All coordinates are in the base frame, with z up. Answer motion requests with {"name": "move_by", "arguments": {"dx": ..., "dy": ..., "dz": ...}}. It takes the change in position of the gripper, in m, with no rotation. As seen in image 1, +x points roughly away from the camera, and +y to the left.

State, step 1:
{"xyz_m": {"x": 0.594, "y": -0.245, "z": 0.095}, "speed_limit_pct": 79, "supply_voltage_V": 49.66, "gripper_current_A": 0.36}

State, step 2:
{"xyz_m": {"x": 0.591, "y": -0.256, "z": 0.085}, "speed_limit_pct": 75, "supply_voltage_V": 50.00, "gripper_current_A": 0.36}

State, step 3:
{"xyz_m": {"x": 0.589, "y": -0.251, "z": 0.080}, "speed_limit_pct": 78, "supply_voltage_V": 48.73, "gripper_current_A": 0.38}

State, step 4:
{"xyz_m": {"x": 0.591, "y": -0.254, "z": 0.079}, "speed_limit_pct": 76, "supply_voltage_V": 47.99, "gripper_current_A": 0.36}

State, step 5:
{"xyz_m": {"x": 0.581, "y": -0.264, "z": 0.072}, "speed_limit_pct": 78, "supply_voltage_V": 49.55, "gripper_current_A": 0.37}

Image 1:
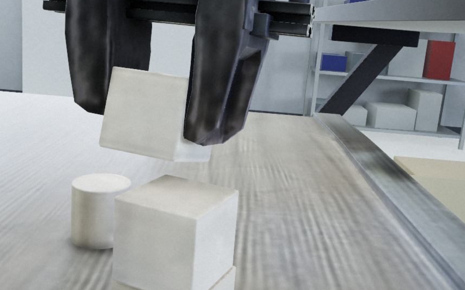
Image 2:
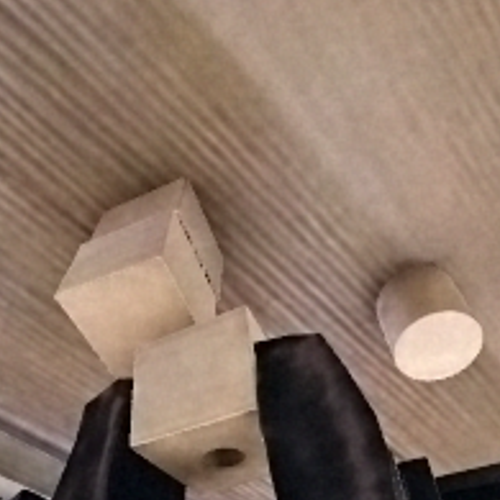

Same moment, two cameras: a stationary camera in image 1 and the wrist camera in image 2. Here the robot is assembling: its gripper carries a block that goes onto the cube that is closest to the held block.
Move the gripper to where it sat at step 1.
{"name": "move_by", "arguments": {"dx": 0.013, "dy": 0.019, "dz": 0.023}}
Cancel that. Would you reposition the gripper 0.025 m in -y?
{"name": "move_by", "arguments": {"dx": 0.000, "dy": -0.025, "dz": 0.000}}
